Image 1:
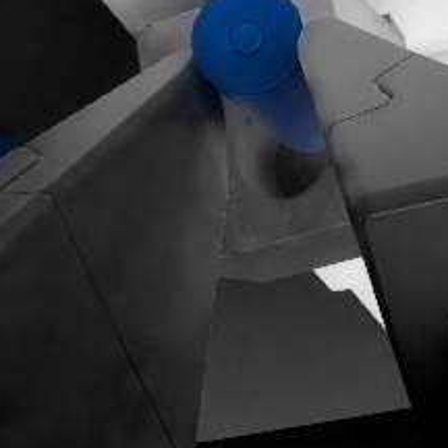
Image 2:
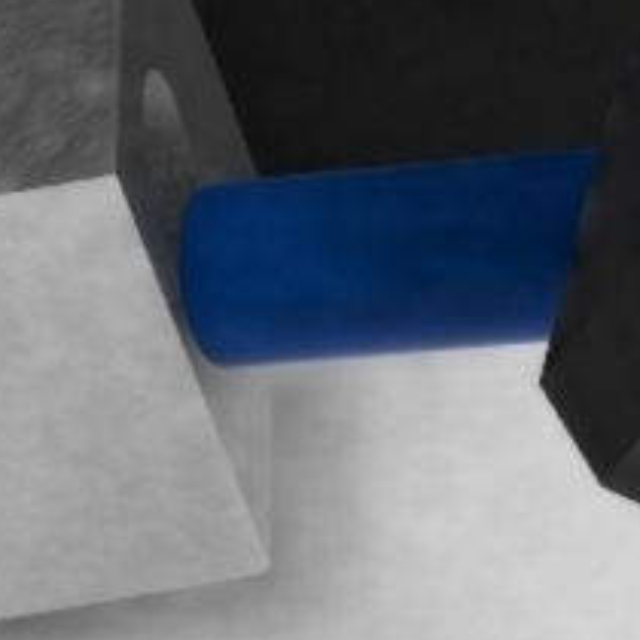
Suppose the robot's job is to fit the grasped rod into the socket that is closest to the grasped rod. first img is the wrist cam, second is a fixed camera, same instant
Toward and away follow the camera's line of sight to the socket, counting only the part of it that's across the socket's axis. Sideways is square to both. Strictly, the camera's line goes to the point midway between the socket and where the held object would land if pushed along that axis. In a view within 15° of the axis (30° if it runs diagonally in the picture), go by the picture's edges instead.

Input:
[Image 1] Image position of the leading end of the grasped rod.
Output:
[309, 110]
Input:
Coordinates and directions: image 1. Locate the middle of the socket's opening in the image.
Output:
[281, 147]
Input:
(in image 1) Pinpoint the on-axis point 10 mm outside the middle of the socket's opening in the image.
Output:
[258, 137]
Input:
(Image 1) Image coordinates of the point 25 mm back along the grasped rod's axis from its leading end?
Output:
[282, 79]
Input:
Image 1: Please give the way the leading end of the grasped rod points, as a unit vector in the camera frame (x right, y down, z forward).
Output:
[0.14, 0.23, 0.96]
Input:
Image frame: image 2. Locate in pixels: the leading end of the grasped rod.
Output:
[207, 276]
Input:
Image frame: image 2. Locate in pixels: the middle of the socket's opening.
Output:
[174, 180]
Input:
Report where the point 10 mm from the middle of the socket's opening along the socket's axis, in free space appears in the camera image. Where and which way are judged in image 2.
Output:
[299, 157]
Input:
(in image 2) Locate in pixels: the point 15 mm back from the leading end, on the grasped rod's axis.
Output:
[388, 261]
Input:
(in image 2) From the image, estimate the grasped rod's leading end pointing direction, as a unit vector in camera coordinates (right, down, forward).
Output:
[-0.92, 0.08, 0.38]
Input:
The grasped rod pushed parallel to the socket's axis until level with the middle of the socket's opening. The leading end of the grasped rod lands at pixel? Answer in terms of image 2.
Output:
[187, 280]
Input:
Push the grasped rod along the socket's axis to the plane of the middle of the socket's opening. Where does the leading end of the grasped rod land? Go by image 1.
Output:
[312, 112]
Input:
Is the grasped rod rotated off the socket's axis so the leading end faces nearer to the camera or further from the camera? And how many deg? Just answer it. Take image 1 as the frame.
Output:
11° further
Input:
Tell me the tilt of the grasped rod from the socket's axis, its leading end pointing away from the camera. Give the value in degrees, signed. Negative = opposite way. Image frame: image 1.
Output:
11
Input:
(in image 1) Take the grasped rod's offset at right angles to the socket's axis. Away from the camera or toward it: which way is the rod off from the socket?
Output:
toward
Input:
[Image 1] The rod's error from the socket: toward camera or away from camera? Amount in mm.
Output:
Toward camera, 2.2 mm.
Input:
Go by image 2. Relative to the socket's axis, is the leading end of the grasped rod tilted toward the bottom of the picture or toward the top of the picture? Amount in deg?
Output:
5° up
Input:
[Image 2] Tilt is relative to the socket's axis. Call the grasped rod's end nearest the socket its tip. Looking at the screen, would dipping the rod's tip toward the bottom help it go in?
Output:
Yes
